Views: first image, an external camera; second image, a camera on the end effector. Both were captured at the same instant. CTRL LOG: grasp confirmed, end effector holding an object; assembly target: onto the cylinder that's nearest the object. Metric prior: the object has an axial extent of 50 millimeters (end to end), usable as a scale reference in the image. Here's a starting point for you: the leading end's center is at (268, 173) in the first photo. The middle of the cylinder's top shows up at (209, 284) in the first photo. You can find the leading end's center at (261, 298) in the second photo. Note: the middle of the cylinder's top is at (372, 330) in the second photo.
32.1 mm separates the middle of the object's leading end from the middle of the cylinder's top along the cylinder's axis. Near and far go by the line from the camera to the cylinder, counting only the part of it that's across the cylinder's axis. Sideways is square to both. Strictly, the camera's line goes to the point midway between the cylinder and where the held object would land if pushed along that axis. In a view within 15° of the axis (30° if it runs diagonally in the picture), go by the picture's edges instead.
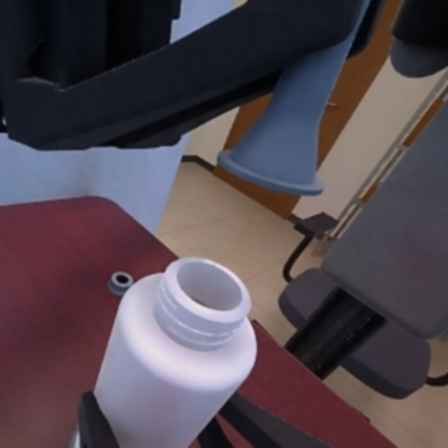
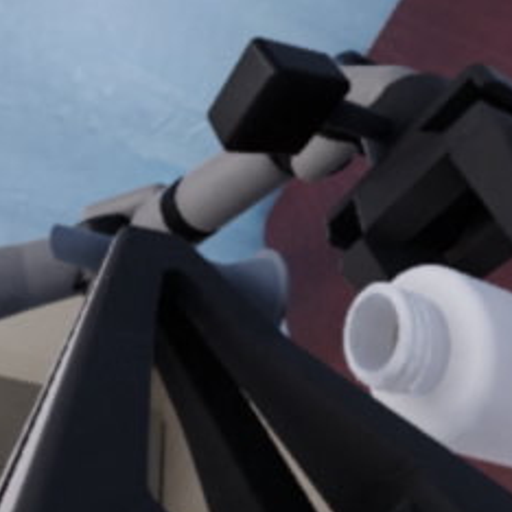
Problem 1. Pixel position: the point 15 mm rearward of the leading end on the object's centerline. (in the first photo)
(301, 92)
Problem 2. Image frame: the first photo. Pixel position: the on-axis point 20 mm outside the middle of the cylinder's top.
(242, 222)
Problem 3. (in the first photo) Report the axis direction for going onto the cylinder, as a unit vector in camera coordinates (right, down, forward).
[-0.29, 0.76, 0.58]
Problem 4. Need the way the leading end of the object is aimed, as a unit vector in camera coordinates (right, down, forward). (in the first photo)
[-0.21, 0.80, 0.56]
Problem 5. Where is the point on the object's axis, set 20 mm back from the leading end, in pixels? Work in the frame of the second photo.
(184, 276)
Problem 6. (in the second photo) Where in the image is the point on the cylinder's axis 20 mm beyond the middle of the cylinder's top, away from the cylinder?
(305, 309)
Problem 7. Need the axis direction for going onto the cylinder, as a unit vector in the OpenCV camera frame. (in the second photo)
[0.88, 0.37, 0.29]
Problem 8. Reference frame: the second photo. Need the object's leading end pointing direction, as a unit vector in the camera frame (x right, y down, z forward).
[0.86, 0.36, 0.37]
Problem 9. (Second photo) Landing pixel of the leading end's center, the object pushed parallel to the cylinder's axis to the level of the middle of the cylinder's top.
(371, 332)
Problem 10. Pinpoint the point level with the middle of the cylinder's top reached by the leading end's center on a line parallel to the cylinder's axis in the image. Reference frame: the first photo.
(210, 283)
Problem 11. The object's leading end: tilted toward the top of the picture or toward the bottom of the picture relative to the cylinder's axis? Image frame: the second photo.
up
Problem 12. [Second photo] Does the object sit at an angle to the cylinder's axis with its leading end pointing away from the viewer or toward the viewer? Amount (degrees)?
5 degrees away
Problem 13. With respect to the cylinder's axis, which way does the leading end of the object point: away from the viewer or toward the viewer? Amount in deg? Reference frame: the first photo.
0 degrees
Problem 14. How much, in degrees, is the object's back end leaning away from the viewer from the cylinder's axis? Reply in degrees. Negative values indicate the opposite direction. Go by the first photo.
0
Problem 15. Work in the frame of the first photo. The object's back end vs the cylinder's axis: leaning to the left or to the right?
left
